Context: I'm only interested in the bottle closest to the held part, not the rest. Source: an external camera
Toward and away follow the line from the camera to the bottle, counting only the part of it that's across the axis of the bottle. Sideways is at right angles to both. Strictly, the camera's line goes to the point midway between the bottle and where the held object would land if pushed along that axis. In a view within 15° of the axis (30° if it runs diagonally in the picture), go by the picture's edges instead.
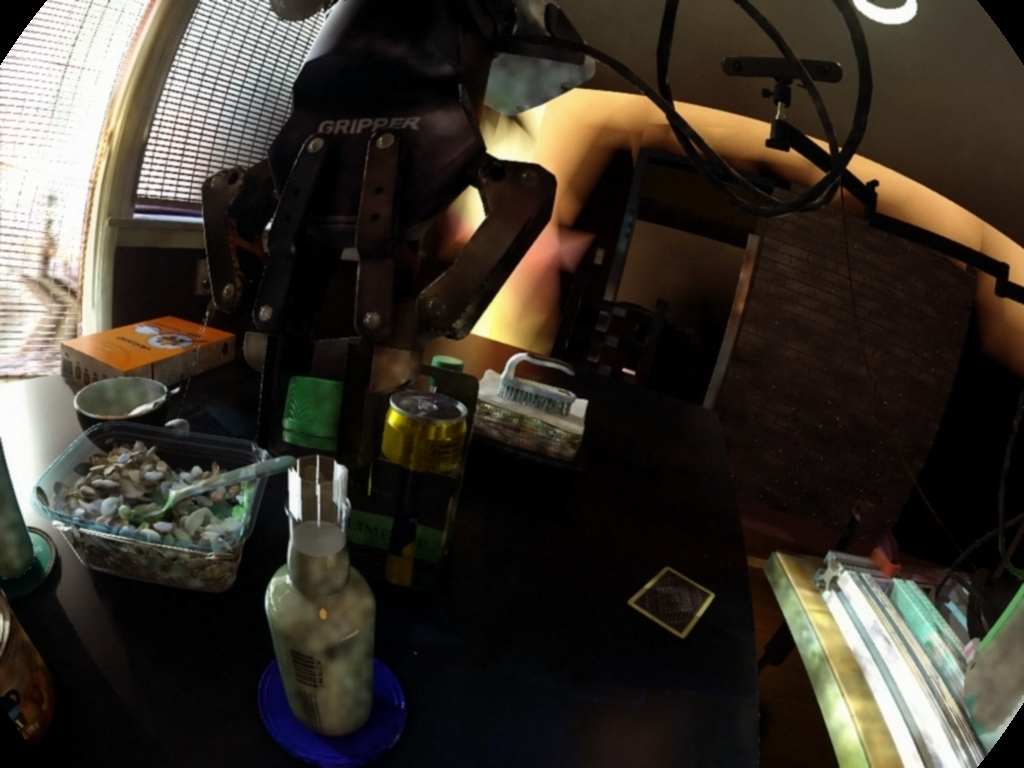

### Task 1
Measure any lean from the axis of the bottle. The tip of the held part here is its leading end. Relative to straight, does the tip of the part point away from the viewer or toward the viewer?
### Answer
toward
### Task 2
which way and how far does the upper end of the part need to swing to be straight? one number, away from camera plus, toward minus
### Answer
-21°
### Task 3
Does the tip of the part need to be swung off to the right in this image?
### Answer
Yes.
